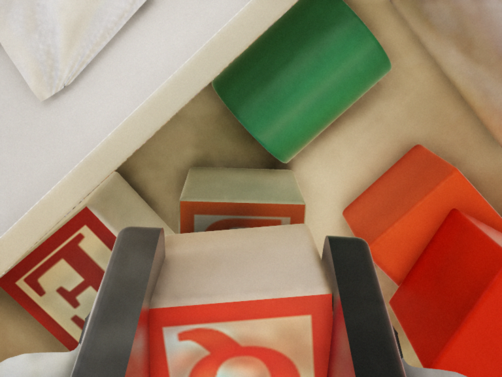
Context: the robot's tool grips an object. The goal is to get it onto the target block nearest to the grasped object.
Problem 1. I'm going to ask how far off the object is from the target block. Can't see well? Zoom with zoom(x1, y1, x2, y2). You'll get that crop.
zoom(120, 117, 380, 377)
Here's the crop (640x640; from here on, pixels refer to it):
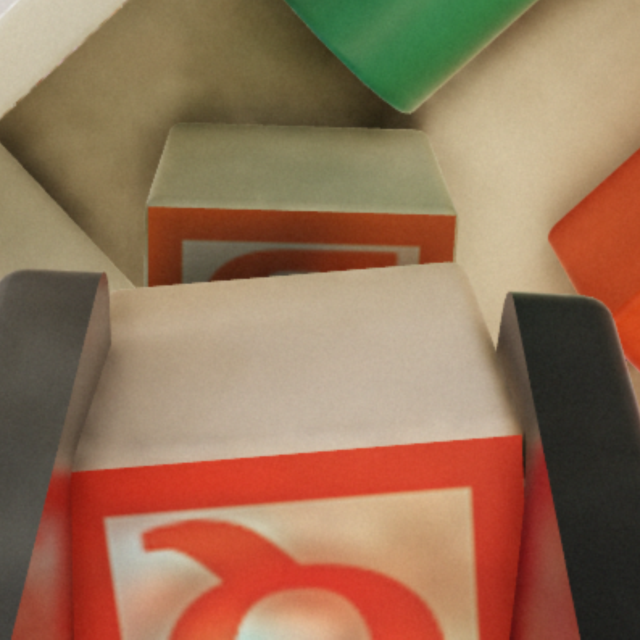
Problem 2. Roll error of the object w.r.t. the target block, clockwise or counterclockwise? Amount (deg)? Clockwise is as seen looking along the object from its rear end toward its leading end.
Counterclockwise, 7°
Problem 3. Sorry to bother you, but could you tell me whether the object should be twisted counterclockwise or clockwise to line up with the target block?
Clockwise
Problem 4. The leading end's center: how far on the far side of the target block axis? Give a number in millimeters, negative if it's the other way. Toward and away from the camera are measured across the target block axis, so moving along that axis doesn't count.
0
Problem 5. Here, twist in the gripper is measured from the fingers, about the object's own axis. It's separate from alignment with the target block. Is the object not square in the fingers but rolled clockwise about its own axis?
No
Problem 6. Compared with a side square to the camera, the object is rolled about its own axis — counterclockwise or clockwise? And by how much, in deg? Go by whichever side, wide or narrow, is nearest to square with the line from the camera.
Counterclockwise, 4°
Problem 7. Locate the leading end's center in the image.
(299,437)
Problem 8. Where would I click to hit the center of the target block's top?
(297,352)
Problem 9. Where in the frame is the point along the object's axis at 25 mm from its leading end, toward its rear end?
(302,616)
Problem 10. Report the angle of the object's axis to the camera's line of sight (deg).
28°
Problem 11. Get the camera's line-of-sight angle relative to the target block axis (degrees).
25°
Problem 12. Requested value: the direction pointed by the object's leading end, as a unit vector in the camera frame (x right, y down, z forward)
[-0.02, -0.29, 0.96]
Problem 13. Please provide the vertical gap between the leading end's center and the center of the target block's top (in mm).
16 mm
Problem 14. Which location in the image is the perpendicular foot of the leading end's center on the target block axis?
(298,433)
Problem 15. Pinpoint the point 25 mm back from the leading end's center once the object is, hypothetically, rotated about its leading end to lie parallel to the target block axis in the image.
(303,617)
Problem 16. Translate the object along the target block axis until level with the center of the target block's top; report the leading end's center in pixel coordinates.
(298,355)
